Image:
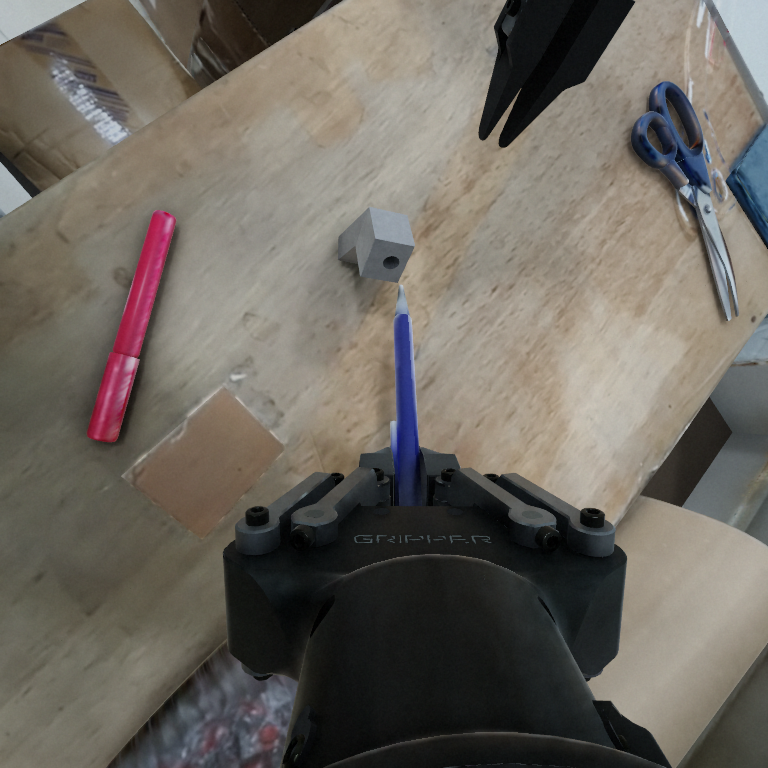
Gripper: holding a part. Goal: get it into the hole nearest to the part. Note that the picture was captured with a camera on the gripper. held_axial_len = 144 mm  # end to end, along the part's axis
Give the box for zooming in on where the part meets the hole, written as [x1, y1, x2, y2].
[310, 210, 440, 340]
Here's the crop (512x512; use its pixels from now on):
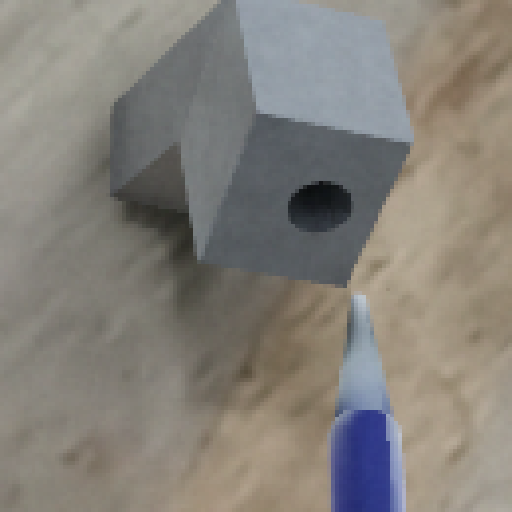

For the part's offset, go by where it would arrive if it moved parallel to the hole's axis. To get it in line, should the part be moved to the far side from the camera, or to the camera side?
To the far side from the camera, 4.8 mm.

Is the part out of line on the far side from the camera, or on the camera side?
On the camera side, 4.8 mm.

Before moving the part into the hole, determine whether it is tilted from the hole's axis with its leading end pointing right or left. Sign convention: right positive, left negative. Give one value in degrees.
7

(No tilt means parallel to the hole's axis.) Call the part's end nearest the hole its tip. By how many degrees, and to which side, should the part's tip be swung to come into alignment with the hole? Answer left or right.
7 degrees, left

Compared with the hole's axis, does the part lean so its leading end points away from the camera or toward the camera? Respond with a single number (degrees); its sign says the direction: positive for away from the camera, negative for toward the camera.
-2
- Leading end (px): [358, 298]
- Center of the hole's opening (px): [319, 207]
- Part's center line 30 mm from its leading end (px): [366, 468]
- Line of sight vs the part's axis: 46°
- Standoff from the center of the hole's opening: 25.3 mm
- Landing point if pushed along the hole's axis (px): [332, 178]
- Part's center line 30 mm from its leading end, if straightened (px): [393, 459]
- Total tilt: 7°
